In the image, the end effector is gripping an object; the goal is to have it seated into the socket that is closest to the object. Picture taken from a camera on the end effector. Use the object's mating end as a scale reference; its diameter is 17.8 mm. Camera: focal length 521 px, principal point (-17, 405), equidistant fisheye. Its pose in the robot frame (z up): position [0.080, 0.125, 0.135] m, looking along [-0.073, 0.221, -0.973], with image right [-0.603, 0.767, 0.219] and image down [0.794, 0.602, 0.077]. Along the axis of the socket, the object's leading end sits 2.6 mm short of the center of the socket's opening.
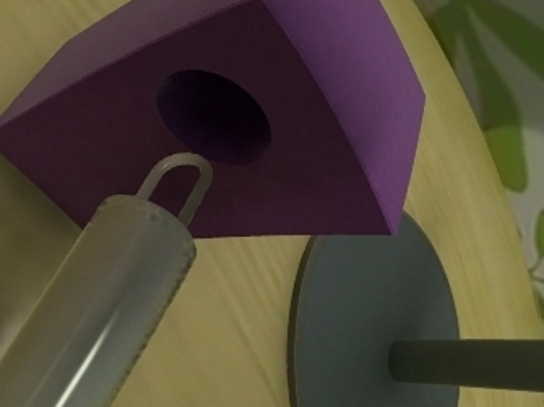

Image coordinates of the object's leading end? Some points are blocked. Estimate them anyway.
(192, 155)
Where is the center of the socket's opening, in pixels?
(212, 119)
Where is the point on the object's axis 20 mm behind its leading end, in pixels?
(145, 237)
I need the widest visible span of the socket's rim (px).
125
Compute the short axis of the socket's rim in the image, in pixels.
80
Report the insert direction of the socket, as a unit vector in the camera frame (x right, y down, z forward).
[0.55, -0.83, 0.06]
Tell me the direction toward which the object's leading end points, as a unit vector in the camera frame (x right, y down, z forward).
[0.53, -0.84, 0.05]
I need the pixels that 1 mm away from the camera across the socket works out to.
3.8
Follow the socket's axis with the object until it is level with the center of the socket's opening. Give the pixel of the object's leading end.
(198, 145)
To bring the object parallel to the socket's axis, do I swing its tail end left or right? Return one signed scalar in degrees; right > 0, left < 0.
-1
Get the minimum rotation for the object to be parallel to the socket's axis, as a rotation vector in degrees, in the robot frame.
[0, 0, -1]
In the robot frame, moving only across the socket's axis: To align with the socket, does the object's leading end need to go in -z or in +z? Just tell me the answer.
+z
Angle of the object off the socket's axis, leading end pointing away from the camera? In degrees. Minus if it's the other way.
-1
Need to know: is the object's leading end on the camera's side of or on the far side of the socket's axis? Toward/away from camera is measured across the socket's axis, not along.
far side
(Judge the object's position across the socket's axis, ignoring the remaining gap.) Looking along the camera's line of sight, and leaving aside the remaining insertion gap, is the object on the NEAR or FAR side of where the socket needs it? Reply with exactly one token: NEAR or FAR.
FAR
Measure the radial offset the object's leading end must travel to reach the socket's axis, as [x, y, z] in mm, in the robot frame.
[0.2, -2.7, 7.8]
